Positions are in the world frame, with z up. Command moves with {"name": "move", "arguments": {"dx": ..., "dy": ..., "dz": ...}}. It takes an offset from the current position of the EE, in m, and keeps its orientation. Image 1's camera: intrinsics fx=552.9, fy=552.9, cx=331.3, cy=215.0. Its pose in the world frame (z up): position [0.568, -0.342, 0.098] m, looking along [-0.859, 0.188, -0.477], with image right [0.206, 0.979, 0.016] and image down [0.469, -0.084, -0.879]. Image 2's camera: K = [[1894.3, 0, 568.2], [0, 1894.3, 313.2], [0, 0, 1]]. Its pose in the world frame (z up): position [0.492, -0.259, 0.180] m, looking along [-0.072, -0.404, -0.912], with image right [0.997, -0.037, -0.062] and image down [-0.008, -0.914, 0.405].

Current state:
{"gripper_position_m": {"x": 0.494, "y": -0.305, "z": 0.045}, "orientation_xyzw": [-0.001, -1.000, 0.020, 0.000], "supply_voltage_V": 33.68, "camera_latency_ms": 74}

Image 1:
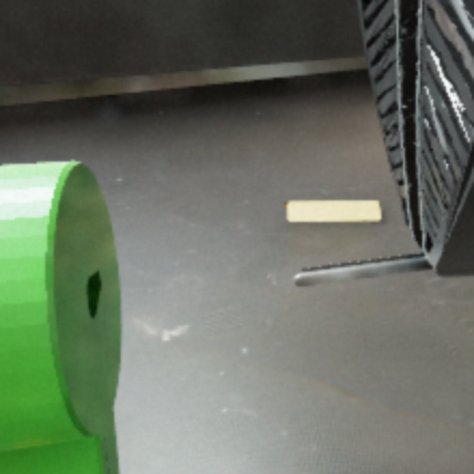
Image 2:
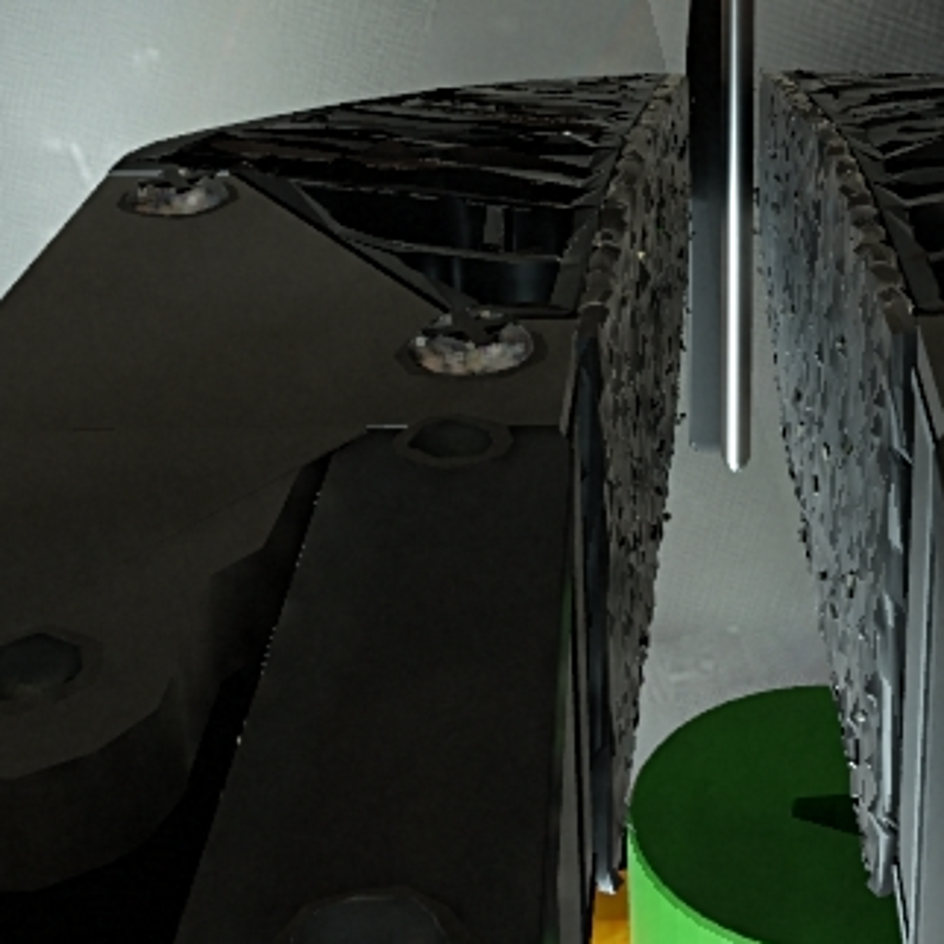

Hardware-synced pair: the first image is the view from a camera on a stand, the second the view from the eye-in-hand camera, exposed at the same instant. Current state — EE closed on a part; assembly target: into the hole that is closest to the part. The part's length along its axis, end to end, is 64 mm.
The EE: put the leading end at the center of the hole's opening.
{"name": "move", "arguments": {"dx": 0.010, "dy": -0.028, "dz": 0.008}}
